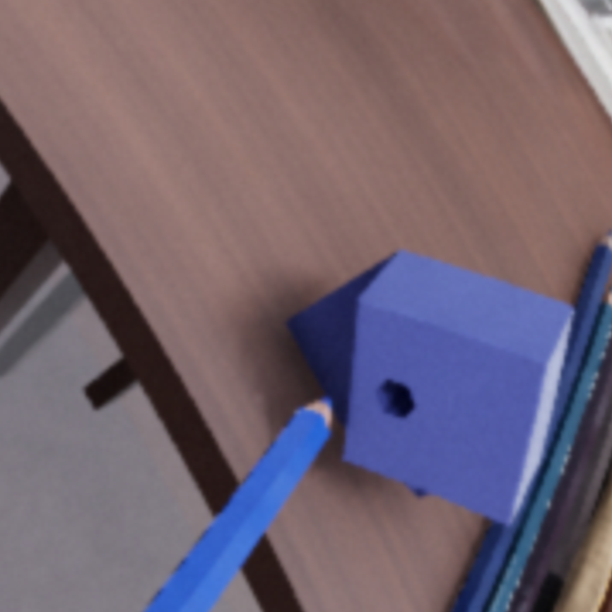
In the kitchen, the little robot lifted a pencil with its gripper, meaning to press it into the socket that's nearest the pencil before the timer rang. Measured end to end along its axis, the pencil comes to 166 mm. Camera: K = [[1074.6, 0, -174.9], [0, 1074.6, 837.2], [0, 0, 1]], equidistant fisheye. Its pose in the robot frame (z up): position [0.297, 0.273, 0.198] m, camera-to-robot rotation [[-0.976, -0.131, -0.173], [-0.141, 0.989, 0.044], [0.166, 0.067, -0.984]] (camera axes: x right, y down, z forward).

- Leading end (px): (328, 401)
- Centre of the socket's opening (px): (395, 399)
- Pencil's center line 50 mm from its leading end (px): (232, 534)
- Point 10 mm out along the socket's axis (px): (378, 423)
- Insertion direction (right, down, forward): [0.65, -0.70, 0.31]
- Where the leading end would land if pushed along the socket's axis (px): (362, 357)
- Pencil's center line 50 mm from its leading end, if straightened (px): (202, 557)

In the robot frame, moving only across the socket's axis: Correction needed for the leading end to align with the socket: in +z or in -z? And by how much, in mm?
+z, 0.1 mm

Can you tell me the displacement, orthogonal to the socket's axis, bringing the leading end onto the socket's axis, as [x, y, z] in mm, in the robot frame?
[-7.9, 6.0, 0.1]

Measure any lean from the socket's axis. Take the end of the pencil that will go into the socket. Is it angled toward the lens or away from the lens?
Away from the lens

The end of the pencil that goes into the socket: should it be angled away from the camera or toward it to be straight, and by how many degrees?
Toward the camera, 8°

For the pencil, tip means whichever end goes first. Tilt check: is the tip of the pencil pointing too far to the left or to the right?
left

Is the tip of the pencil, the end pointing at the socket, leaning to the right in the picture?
No

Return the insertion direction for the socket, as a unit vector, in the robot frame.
[-0.59, -0.77, -0.24]

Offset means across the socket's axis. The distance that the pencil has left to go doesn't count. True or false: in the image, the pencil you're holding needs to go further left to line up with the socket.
False

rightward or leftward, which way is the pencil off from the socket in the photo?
leftward

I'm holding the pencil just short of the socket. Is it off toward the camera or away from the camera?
It's off toward the camera.
